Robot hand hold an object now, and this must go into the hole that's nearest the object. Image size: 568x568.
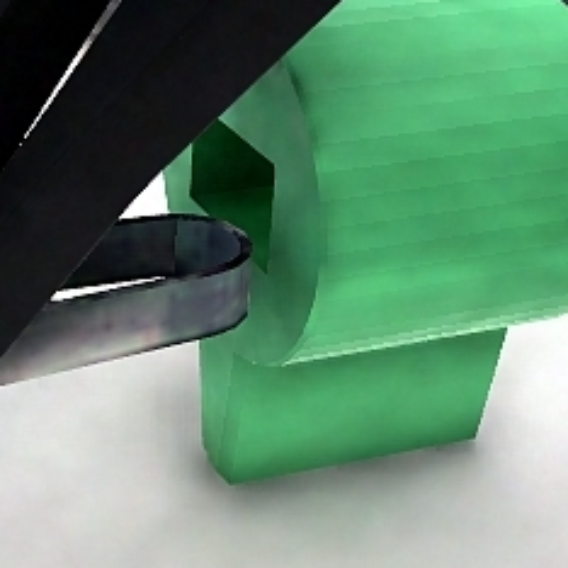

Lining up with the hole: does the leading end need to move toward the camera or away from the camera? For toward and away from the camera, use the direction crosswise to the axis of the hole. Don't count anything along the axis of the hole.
Away

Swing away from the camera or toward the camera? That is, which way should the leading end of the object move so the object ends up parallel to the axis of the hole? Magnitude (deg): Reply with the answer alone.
0 degrees

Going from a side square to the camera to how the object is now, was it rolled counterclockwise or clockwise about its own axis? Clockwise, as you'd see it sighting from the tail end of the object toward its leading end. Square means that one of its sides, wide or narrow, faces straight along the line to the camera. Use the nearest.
Clockwise

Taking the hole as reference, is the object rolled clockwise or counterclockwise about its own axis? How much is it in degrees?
0 degrees

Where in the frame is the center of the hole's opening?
[228, 182]

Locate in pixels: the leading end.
[244, 262]

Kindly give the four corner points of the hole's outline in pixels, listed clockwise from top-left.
[194, 99], [275, 165], [267, 275], [189, 196]

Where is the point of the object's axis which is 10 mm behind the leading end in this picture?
[164, 275]

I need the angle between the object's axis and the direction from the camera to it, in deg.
66

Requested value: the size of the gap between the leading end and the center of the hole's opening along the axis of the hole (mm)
2

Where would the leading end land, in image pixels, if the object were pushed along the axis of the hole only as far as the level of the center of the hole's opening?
[263, 260]
